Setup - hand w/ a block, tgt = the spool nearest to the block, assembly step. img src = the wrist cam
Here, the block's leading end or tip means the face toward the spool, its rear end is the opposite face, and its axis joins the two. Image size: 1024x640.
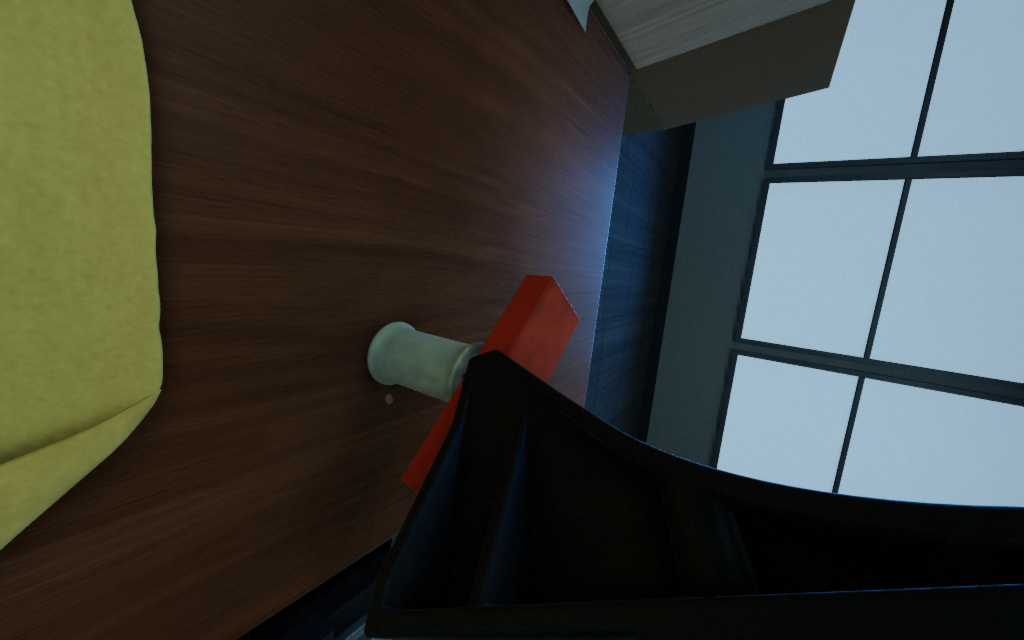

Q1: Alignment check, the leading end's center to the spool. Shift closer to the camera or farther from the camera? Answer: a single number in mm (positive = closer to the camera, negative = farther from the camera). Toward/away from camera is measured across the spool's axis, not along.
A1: -0.5
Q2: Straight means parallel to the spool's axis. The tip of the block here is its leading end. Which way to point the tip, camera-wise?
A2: Toward the camera.
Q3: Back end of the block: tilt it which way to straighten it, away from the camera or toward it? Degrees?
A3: Away from the camera, 9°
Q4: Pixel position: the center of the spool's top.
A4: [477, 378]
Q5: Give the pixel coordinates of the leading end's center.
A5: [490, 383]
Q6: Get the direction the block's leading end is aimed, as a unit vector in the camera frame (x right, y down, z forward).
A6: [-0.74, -0.13, 0.67]
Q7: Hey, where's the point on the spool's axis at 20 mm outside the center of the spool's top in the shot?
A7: [519, 392]
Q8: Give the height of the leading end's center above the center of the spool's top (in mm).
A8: 7.0 mm
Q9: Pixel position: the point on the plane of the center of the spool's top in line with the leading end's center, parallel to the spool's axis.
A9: [476, 379]
